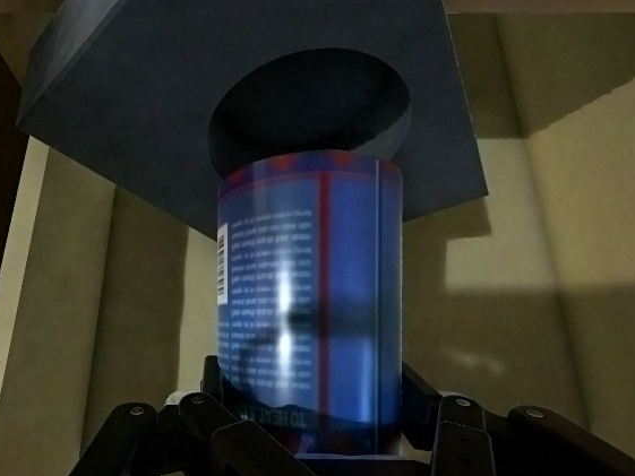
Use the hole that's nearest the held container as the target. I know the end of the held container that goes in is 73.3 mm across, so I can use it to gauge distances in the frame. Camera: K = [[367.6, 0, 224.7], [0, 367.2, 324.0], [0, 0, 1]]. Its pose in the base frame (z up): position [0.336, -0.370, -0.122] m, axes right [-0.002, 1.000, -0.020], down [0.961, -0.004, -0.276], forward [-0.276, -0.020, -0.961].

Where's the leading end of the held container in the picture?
(305, 189)
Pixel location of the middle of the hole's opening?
(303, 144)
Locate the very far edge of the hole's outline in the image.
(307, 201)
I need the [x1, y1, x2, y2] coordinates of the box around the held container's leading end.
[218, 148, 401, 215]
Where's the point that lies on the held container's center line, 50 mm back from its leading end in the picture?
(304, 308)
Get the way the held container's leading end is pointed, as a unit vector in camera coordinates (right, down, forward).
[0.00, -1.00, 0.00]
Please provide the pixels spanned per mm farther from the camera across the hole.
1.8
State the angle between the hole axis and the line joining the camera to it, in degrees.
49°
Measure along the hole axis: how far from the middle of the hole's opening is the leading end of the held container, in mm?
10.6 mm
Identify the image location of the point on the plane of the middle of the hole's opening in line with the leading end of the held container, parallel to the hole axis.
(303, 168)
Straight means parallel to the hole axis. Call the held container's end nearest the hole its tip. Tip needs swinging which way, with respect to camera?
Away from the camera.
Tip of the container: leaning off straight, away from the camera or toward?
Toward
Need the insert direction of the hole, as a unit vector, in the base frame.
[-1.00, 0.00, 0.00]
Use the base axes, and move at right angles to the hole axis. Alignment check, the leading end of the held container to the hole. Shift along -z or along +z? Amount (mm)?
+z, 13.5 mm
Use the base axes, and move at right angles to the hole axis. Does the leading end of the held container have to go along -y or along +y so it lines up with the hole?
-y
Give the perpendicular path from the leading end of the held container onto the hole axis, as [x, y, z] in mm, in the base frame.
[0.0, -2.5, 13.5]
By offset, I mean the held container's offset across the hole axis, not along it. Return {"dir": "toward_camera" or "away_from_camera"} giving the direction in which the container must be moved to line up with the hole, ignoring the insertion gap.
{"dir": "toward_camera"}
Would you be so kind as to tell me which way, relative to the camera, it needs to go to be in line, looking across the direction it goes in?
Toward the camera
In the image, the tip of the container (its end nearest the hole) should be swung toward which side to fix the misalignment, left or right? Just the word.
left
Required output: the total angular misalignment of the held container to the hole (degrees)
16°
